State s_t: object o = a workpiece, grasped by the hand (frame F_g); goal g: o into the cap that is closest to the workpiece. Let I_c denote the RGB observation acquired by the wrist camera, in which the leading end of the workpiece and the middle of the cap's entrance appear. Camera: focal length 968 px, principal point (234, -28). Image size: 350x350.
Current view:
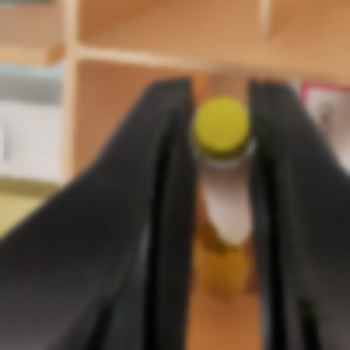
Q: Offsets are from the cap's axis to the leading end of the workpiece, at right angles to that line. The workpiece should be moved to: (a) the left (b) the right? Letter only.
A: a

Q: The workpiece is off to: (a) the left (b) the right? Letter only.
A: b

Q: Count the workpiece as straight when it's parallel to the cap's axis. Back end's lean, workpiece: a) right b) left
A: b

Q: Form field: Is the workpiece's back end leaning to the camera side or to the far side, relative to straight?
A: The back end leans 14° to the camera side.
